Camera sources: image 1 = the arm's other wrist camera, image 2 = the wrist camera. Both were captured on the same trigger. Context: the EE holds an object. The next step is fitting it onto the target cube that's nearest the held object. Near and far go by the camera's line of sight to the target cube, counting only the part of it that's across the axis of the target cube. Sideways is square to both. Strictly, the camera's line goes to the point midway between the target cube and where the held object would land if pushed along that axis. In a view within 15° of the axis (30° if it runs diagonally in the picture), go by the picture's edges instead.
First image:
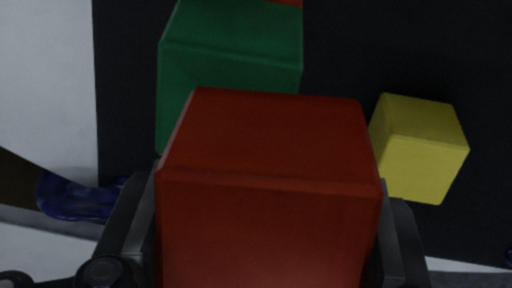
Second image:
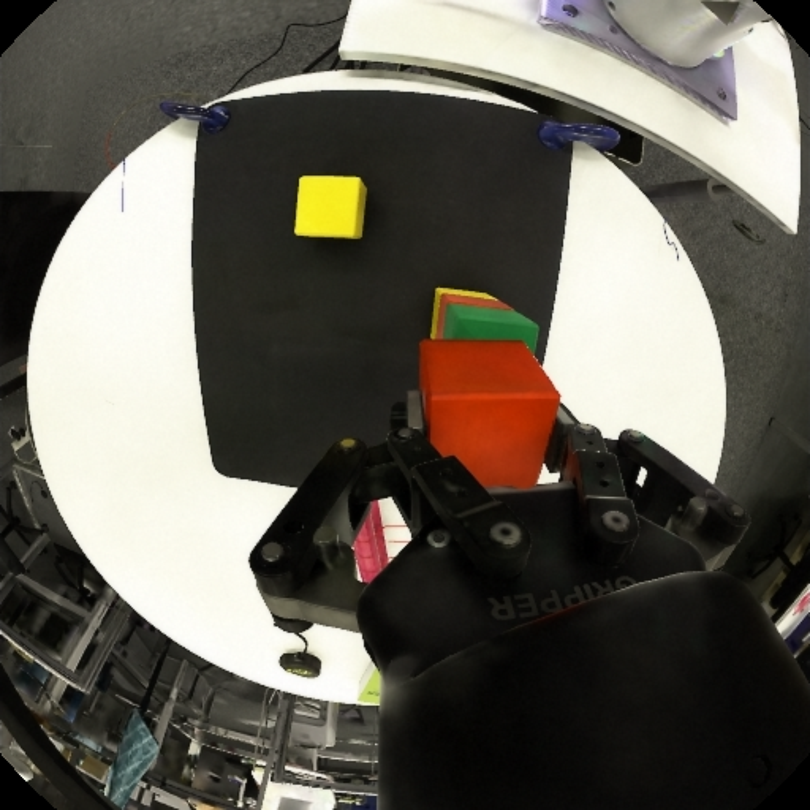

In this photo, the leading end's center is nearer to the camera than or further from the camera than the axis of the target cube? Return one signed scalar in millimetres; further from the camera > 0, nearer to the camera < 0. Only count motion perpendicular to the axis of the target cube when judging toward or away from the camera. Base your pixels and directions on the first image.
-4.0
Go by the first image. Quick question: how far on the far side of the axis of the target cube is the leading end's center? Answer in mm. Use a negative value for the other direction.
-4.0
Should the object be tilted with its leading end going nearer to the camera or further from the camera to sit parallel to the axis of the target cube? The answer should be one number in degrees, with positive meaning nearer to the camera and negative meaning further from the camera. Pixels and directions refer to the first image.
9
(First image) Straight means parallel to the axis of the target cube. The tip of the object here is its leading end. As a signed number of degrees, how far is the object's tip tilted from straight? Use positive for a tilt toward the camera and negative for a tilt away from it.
-9°
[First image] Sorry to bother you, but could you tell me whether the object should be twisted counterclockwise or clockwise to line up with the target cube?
Clockwise
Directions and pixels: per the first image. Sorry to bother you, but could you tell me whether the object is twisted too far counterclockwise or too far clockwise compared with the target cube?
Counterclockwise
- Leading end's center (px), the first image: (270, 163)
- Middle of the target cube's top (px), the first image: (223, 114)
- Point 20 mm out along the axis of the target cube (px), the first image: (216, 148)
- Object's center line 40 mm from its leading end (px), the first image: (264, 244)
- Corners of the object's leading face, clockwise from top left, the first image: (193, 84), (360, 97), (337, 233), (192, 220)
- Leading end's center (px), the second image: (469, 384)
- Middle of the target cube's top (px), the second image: (493, 362)
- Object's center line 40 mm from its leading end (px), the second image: (484, 434)
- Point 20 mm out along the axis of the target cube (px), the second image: (501, 374)
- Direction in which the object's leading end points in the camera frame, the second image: [0.00, -0.55, 0.84]
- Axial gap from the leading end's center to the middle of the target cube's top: 28.5 mm
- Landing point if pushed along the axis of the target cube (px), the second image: (461, 366)
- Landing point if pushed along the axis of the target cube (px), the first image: (274, 112)
